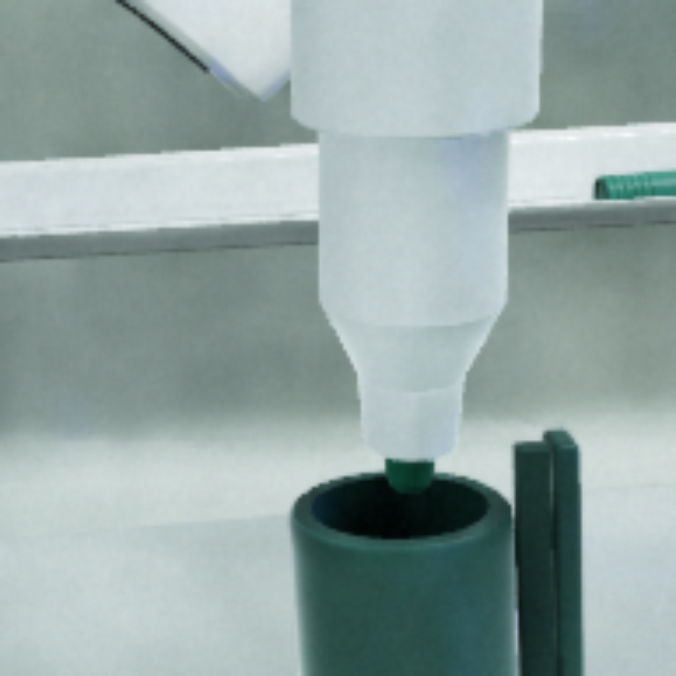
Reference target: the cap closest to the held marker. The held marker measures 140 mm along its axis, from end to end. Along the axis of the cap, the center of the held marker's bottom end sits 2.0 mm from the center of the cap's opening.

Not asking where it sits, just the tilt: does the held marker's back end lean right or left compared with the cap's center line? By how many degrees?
Right, 2°
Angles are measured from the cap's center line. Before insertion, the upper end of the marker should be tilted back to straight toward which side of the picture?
Left
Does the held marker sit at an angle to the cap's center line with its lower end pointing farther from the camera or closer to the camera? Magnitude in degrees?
Farther, 5°
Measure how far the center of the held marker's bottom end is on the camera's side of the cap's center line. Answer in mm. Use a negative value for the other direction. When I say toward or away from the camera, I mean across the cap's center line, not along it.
1.8
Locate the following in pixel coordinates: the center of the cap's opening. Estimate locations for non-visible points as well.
(399, 507)
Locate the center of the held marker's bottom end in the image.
(409, 491)
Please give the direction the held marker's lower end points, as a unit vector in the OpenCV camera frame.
[0.05, 0.95, 0.30]
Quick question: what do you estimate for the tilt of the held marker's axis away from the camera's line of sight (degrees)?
65°
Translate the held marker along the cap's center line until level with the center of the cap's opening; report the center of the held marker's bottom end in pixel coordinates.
(410, 515)
